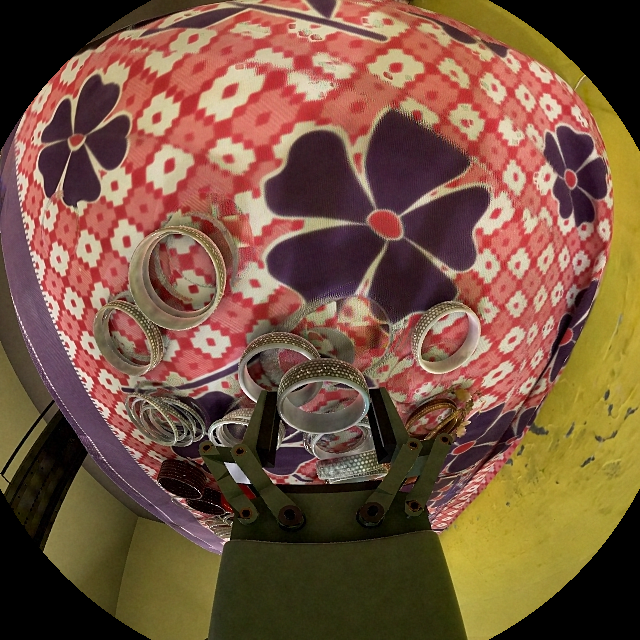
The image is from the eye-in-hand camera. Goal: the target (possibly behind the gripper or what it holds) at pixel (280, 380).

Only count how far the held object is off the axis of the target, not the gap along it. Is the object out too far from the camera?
Yes
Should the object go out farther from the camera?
No
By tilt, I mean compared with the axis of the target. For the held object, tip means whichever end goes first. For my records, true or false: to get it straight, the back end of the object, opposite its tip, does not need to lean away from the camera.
True
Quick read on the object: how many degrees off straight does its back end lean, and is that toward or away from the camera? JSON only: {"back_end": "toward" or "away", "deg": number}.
{"back_end": "away", "deg": 6}
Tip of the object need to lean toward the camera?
No
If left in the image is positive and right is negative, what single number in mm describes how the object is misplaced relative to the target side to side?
-31.2 mm
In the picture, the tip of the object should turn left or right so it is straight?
left
